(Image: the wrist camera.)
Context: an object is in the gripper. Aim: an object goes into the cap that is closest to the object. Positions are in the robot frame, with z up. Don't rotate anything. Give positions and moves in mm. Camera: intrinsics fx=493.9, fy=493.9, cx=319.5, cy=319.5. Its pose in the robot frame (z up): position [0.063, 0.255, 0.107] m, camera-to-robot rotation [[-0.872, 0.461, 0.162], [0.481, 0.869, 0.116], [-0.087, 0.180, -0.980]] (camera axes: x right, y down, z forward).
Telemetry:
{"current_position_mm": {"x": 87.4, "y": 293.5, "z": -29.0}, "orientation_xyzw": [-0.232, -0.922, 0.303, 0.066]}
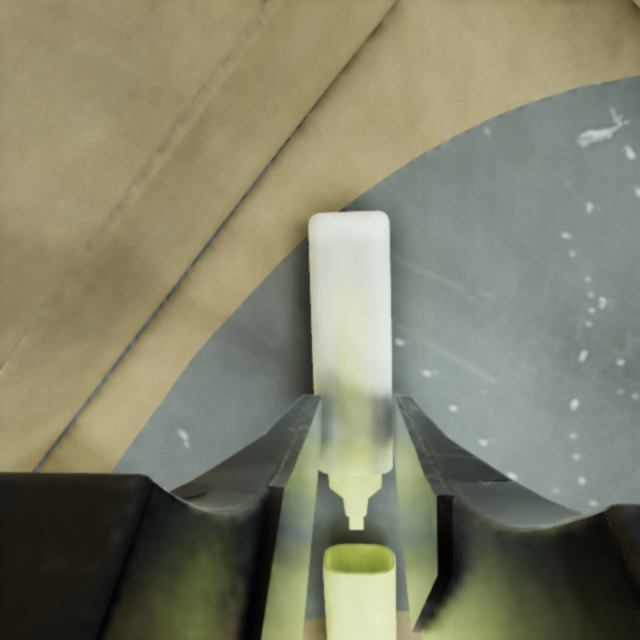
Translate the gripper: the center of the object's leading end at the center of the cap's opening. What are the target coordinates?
{"x": 92.2, "y": 304.3, "z": -30.7}

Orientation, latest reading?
[-0.232, -0.922, 0.303, 0.066]

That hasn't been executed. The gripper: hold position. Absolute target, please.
{"x": 87.4, "y": 293.5, "z": -29.0}
